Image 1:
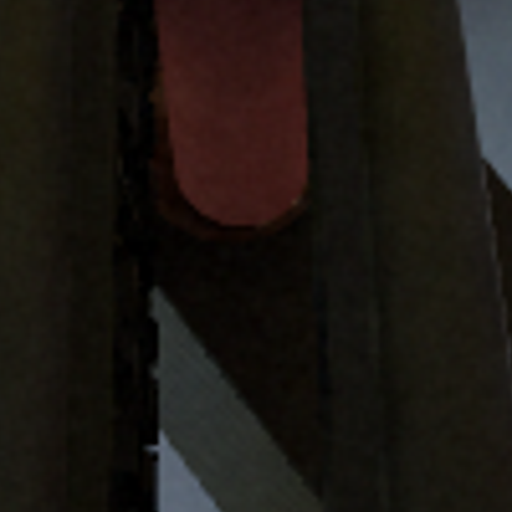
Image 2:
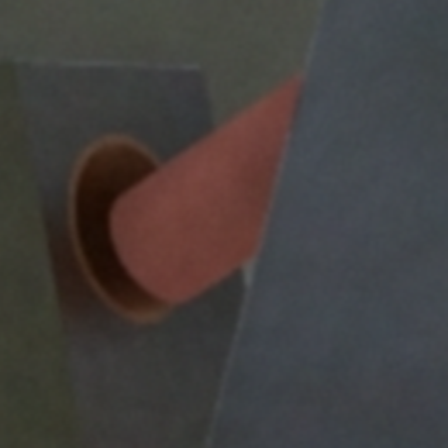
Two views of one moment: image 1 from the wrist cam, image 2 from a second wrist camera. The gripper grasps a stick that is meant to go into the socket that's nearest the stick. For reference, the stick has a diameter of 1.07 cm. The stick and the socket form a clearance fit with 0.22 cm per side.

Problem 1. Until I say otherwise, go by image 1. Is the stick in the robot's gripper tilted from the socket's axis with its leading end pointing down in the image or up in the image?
Down
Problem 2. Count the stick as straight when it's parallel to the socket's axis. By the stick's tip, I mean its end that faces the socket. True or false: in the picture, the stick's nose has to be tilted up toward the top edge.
True
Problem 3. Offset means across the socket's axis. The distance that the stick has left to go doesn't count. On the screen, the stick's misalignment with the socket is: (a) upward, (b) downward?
(b) downward
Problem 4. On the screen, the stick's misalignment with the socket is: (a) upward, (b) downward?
(b) downward
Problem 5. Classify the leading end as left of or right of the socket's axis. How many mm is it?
0.6 mm right
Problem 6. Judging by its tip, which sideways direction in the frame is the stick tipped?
Right
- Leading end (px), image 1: (242, 161)
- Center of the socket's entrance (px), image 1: (229, 134)
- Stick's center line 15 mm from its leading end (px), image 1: (236, 82)
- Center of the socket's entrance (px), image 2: (131, 227)
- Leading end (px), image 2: (153, 248)
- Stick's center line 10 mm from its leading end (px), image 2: (233, 194)
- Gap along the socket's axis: 2.9 mm
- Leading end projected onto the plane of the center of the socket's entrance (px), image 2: (127, 255)
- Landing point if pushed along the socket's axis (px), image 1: (236, 168)
